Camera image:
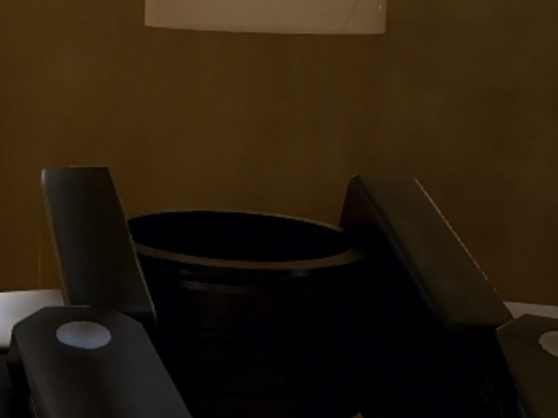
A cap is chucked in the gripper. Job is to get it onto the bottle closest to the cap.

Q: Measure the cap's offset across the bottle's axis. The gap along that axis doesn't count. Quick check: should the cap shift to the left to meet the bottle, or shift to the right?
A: It should shift to the right.
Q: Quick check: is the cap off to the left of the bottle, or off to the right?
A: It's off to the left.
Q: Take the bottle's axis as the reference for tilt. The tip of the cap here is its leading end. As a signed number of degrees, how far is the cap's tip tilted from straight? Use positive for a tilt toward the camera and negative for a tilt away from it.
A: +2.2°
